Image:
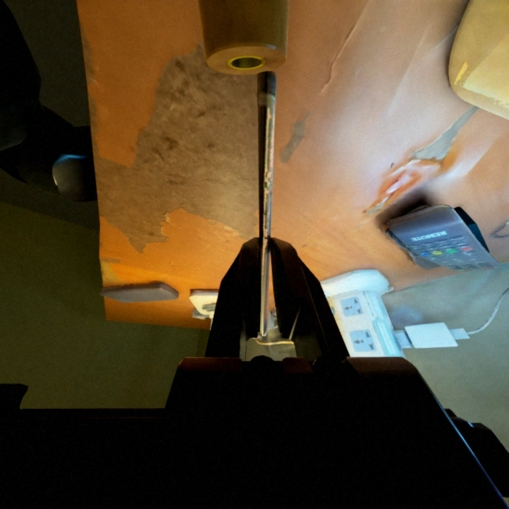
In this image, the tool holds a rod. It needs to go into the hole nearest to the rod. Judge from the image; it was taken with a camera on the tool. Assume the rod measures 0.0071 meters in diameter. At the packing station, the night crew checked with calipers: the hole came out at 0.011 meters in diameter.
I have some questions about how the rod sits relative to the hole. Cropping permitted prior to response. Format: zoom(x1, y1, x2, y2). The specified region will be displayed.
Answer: zoom(200, 0, 370, 170)
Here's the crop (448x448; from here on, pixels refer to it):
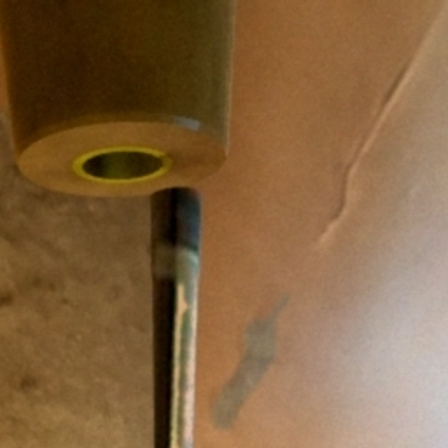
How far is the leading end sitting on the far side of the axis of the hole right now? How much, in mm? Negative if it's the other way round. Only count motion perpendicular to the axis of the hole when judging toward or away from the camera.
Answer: -2
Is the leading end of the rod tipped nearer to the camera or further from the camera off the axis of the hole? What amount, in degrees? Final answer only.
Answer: Further, 2°
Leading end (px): [176, 196]
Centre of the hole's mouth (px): [122, 166]
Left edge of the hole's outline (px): [82, 168]
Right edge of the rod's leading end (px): [202, 195]
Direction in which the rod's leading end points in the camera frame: [-0.03, -0.82, -0.56]
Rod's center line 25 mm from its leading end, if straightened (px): [174, 408]
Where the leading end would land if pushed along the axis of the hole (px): [176, 157]
